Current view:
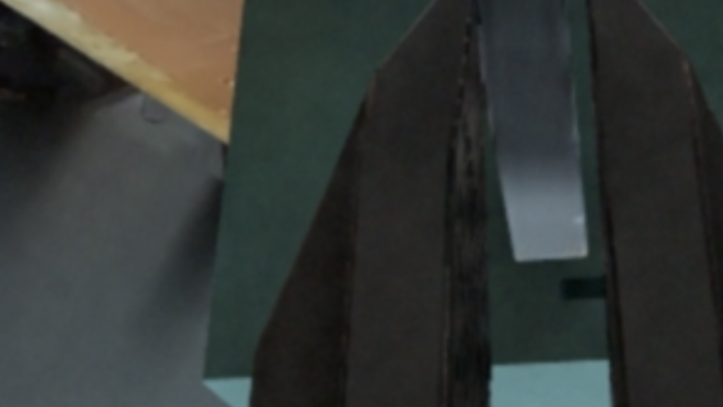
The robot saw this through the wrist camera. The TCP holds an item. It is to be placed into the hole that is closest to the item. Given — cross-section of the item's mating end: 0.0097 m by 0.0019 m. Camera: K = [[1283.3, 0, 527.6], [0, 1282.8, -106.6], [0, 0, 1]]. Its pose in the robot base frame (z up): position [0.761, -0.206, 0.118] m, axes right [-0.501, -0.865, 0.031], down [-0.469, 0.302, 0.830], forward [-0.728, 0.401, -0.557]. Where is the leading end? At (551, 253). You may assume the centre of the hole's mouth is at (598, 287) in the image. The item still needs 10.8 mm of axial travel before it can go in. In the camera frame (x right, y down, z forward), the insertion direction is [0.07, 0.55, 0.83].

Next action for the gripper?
Tilt the item's tail end 8.4° to the near side, pivoting on its leading end. Move the item 5.6 mm right and 2.0 mm to the near side. Then slide it straight in.
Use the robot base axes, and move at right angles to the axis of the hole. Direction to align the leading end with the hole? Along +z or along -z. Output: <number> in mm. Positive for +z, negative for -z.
+1.6
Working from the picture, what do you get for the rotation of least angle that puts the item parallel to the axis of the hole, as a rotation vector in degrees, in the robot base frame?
[-4, -8, 0]
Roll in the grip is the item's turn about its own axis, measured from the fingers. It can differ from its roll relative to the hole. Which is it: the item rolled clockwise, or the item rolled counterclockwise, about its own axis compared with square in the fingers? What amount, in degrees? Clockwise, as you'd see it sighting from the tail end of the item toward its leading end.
0.1° clockwise
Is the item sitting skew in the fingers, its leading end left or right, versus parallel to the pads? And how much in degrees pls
0.8° right
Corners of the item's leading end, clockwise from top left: (514, 248), (587, 244), (588, 258), (514, 262)
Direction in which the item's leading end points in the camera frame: [0.08, 0.67, 0.74]
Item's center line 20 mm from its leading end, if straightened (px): (541, 199)
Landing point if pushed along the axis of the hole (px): (555, 278)
